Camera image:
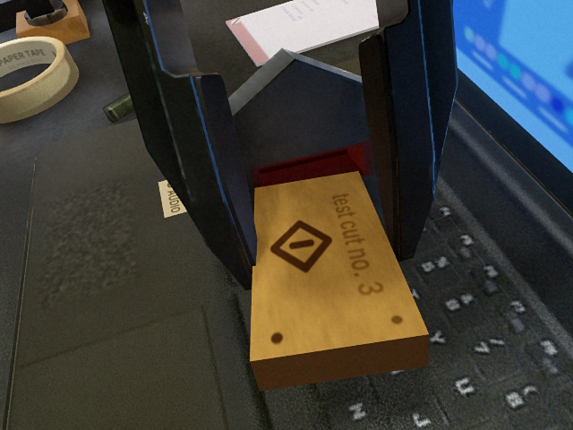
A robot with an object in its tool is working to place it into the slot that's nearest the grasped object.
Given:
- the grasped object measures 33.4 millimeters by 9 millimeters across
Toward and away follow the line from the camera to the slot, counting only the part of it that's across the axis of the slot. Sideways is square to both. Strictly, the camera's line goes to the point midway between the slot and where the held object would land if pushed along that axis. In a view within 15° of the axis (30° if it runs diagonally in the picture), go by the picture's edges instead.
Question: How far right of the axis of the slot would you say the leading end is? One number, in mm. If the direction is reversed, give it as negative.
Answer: -4.5
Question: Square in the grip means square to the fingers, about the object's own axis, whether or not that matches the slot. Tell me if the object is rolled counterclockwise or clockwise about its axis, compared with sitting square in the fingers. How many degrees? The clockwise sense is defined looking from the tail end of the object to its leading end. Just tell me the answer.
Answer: Clockwise, 1 deg
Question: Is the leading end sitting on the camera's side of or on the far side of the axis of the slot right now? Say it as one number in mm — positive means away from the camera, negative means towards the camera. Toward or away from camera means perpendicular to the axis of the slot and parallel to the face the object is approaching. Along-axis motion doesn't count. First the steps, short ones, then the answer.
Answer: Leading end at [308, 191], slot at [313, 172]
Gap along the axis ≈ 7.5 mm
Pushed straight in, it lands at [303, 182]
Its miss has a component of 4.2 px away from the camera
Scale that way ≈ 2.65 px/mm
Offset = 4.2 / 2.65 = 1.6 mm
=> 1.6
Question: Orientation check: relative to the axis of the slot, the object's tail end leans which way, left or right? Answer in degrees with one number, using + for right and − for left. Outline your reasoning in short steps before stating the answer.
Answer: Leading end at [308, 191]
50 mm back along its center line: [327, 297]
If it were straight, that would be at [354, 286]
The difference has a component of 29.2 px left
At about 4.47 px/mm, that's 29.2 / 4.47 = 6.5 mm
Its tail end leans asin(6.5 / 50) = 7° that way, so its leading end points right
=> -7
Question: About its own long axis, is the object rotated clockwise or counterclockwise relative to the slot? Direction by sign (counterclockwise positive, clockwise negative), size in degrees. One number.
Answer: 0
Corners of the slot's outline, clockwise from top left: [258, 169], [362, 144], [365, 175], [265, 199]
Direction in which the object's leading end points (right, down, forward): [-0.04, -0.52, 0.85]
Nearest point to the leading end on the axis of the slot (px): [318, 181]
